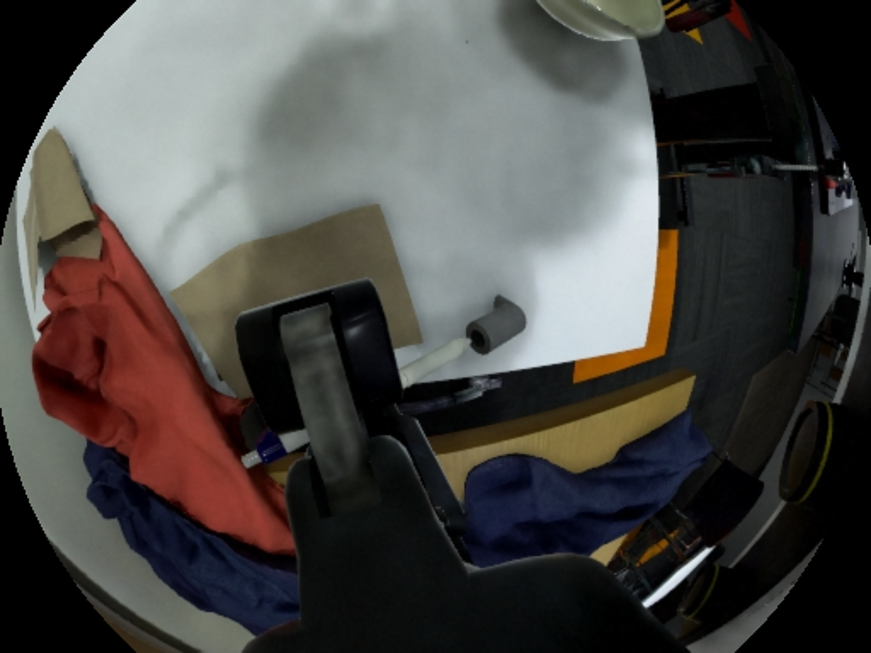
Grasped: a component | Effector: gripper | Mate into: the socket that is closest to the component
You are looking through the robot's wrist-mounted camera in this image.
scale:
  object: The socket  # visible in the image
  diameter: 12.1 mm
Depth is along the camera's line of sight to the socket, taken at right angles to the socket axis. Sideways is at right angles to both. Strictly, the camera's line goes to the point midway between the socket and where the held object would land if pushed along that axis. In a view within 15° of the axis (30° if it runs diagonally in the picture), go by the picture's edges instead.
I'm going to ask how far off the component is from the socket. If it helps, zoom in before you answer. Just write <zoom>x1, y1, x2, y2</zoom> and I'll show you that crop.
<zoom>380, 240, 560, 420</zoom>
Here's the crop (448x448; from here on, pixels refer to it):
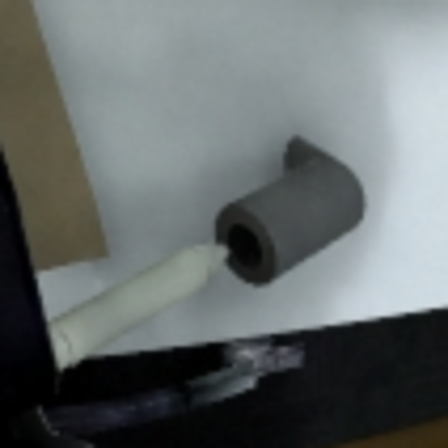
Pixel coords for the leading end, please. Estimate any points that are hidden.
(224, 249)
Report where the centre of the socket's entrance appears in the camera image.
(244, 246)
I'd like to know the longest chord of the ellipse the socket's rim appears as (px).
48
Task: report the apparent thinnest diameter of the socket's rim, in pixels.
29
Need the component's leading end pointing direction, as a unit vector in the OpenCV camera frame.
[0.74, -0.36, 0.57]
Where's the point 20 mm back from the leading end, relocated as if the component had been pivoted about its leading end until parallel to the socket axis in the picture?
(164, 283)
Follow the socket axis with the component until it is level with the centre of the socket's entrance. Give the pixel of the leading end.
(236, 242)
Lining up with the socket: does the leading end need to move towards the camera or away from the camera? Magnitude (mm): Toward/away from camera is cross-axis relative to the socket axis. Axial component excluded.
2.1 mm towards
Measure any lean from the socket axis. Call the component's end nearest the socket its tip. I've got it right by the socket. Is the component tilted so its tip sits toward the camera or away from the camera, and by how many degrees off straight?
Tip away from the camera, 4°
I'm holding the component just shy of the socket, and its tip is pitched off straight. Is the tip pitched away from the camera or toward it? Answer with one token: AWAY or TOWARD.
AWAY
